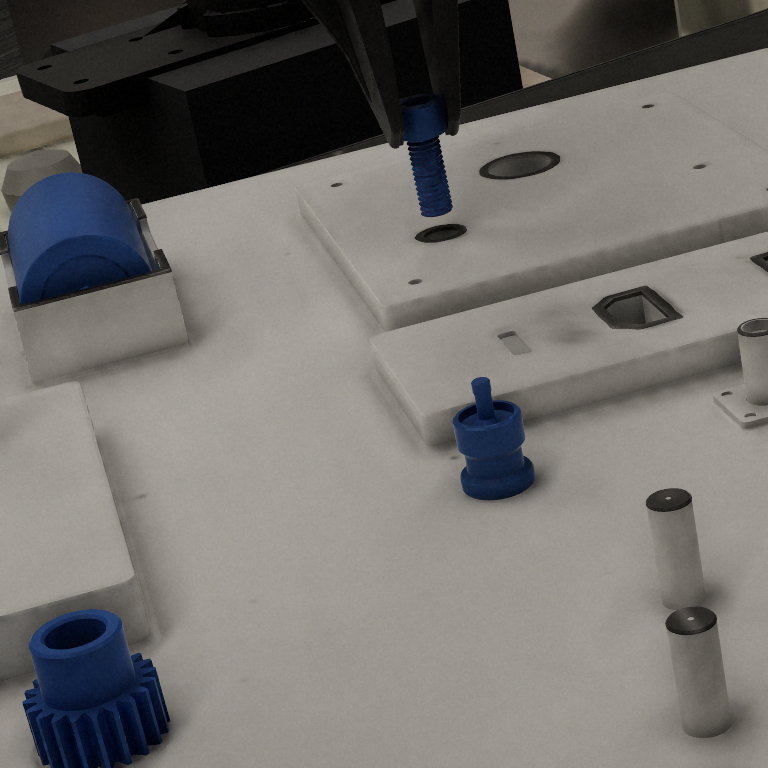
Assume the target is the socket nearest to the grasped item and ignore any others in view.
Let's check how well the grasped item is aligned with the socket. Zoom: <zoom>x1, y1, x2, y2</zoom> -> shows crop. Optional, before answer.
<zoom>360, 70, 570, 280</zoom>
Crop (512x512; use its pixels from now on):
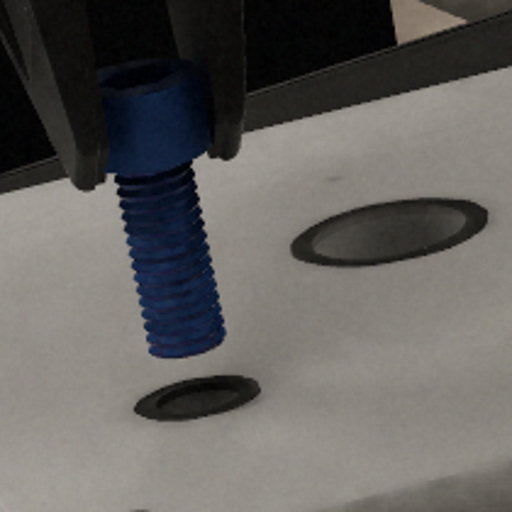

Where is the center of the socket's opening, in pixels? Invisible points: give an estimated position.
[197, 397]

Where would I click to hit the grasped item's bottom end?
[188, 345]

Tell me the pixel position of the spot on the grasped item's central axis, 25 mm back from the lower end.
[148, 110]

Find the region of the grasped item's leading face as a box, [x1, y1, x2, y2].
[148, 331, 227, 360]

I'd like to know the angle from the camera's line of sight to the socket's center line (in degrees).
71°

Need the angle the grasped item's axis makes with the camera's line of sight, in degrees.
71°

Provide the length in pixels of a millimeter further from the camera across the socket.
3.2

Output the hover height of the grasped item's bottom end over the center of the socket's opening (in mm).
6.2 mm

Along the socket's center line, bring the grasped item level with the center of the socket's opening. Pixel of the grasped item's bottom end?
[198, 403]

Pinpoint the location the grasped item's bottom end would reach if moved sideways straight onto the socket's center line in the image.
[187, 340]

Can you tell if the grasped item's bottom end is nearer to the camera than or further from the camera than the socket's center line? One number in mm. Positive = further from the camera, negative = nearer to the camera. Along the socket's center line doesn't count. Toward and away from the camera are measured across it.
-1.7

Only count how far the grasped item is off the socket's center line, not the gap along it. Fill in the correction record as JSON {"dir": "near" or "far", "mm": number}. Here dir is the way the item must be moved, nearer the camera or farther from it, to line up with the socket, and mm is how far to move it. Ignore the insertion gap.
{"dir": "far", "mm": 1.7}

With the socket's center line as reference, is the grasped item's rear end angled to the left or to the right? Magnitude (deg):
right, 1°

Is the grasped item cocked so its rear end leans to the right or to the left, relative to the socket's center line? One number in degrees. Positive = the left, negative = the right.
-1
